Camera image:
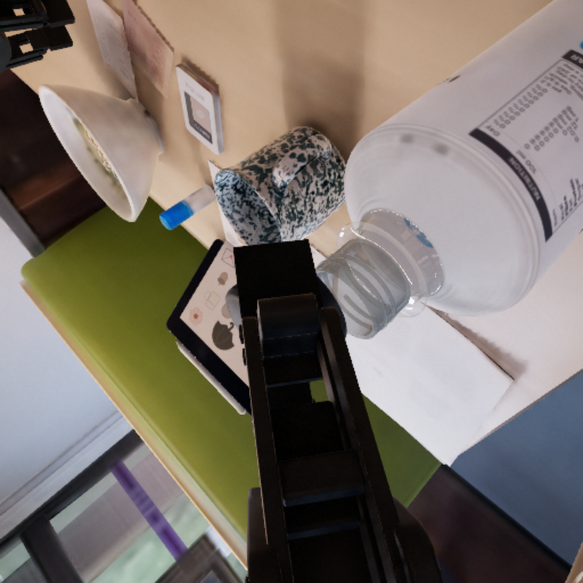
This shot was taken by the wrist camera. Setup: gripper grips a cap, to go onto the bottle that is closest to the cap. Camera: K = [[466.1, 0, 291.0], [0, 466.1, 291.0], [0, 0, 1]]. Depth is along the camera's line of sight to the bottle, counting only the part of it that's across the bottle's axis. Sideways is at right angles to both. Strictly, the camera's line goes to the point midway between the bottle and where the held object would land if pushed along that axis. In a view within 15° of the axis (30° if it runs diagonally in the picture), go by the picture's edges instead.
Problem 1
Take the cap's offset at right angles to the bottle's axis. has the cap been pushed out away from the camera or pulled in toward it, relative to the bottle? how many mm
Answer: pushed out away from the camera, 3 mm

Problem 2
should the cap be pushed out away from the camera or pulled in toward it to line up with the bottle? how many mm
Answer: pulled in toward the camera, 3 mm

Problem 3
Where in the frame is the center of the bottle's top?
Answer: (340, 305)

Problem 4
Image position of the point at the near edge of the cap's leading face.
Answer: (323, 281)

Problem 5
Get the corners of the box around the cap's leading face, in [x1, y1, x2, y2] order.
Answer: [269, 252, 348, 342]

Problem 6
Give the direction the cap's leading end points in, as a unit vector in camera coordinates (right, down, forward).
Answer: [0.72, -0.59, 0.37]

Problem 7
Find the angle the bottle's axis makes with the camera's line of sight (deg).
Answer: 65°

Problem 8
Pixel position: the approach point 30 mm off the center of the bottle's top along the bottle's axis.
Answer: (260, 377)

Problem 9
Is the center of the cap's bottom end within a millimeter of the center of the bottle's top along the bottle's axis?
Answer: No

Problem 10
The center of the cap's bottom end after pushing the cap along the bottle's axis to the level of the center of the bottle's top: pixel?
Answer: (319, 287)
